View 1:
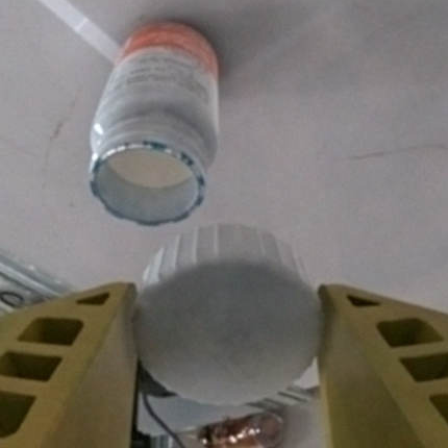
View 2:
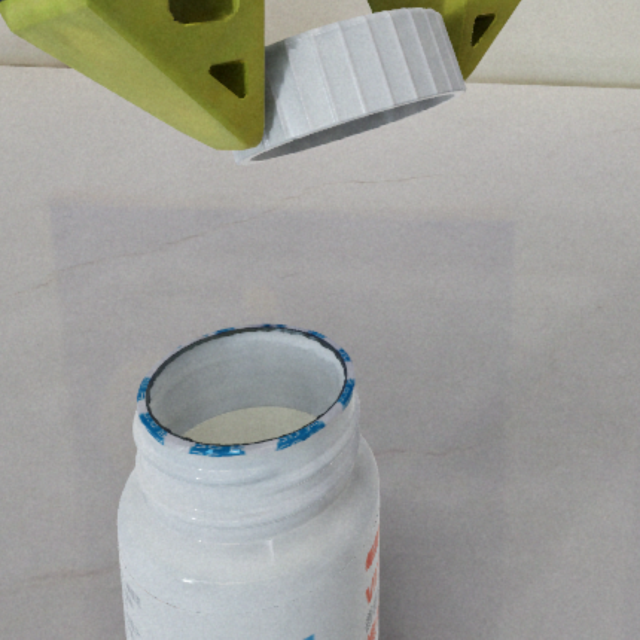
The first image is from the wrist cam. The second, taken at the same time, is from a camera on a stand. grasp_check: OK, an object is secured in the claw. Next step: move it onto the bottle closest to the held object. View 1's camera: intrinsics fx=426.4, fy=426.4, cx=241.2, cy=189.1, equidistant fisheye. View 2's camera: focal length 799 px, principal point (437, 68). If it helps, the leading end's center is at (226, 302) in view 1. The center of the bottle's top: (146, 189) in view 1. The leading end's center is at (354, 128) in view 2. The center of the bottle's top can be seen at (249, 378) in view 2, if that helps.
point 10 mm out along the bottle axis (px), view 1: (143, 214)
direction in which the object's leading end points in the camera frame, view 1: [-0.06, -0.31, 0.95]
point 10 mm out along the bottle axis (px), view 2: (247, 324)
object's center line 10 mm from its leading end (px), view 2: (337, 74)
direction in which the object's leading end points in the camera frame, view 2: [0.31, 0.94, -0.11]
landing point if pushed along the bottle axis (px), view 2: (355, 326)
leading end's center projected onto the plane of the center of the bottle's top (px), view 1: (223, 188)
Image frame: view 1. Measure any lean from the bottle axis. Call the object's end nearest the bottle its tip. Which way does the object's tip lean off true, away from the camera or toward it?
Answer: Away
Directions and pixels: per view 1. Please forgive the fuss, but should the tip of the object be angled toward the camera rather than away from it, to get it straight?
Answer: Yes
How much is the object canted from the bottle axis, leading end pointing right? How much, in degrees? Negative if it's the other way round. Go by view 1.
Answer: +2.9
